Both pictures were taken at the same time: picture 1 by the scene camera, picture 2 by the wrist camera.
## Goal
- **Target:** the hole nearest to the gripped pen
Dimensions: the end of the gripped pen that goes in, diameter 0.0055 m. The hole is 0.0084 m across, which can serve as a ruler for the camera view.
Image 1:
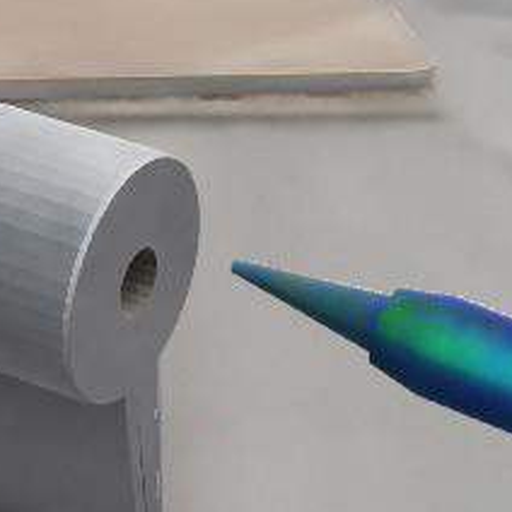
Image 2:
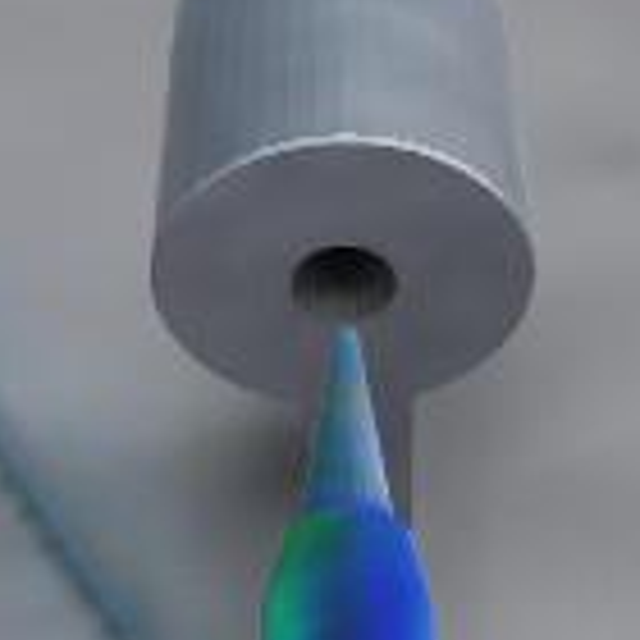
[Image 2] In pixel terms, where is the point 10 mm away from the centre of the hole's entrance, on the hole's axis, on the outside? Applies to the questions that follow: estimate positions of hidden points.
(345, 373)

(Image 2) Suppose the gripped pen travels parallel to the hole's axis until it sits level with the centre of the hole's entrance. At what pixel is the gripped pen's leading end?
(344, 224)

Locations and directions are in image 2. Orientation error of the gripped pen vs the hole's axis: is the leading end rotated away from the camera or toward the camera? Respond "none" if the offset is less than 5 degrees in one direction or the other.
none

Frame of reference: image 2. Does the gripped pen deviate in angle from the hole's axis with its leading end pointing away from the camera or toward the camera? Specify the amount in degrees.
toward, 4 degrees

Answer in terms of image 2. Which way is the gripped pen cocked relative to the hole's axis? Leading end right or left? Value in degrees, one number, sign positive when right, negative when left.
+1

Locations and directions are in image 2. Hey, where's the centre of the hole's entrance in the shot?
(343, 284)

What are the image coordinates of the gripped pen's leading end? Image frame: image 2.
(346, 334)

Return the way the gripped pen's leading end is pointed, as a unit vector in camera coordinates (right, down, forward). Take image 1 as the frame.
[-0.89, -0.38, 0.24]

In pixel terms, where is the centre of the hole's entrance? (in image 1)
(138, 282)

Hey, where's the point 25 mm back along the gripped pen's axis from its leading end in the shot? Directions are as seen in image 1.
(441, 347)

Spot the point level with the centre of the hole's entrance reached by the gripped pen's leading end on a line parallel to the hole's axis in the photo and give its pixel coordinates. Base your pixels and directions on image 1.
(138, 234)

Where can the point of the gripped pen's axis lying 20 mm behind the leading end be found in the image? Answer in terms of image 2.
(346, 560)

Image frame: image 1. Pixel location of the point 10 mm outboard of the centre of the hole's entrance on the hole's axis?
(215, 308)

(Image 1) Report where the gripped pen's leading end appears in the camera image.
(234, 265)

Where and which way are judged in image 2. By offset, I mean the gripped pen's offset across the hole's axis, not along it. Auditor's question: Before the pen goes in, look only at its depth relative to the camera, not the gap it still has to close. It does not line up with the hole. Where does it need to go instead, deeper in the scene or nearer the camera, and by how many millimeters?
Deeper in the scene, 6.5 mm

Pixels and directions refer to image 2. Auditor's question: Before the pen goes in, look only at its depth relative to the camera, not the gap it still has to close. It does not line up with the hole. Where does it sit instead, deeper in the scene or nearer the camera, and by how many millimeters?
Nearer the camera, 6.5 mm

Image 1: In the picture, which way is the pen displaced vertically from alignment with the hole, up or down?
Up

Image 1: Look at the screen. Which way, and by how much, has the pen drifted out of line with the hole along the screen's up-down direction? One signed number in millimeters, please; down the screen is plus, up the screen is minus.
-5.2 mm
